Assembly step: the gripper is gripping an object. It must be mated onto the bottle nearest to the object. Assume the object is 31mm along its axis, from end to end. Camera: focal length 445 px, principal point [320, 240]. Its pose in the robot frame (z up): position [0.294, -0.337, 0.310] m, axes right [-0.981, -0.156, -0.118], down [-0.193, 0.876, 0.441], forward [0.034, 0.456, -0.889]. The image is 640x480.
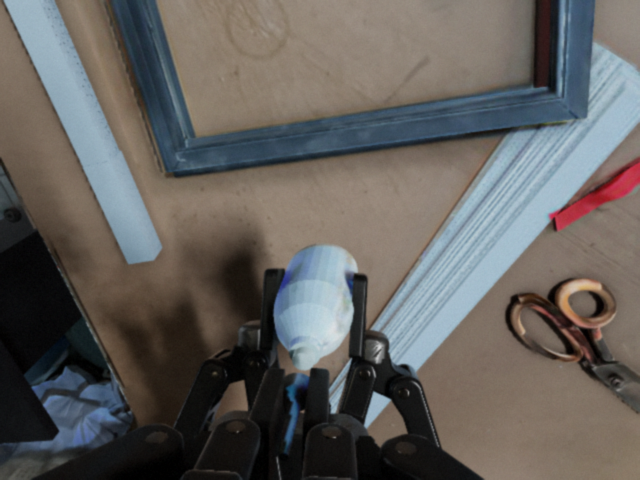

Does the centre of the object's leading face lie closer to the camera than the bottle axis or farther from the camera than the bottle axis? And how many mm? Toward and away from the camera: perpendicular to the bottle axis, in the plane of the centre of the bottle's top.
closer, 4.4 mm

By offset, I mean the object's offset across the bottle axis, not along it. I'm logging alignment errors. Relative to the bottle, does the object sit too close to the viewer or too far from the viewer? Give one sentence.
It sits too close to the viewer.

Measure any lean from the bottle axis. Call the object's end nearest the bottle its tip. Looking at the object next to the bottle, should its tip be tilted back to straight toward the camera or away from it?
Its tip should be tilted back toward the camera.

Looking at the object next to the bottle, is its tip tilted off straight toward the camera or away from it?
Its tip is tilted off away from the camera.

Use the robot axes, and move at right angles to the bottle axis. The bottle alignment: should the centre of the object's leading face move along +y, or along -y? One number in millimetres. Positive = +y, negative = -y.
4.4

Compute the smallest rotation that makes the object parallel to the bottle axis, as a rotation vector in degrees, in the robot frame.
[-8, 0, 0]

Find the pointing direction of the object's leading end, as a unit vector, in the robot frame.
[0.01, 0.14, -0.99]

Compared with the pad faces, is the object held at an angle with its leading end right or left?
right
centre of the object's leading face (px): [297, 388]
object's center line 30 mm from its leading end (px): [283, 452]
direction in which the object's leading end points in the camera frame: [0.09, -0.32, 0.94]
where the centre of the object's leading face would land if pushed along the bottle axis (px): [305, 353]
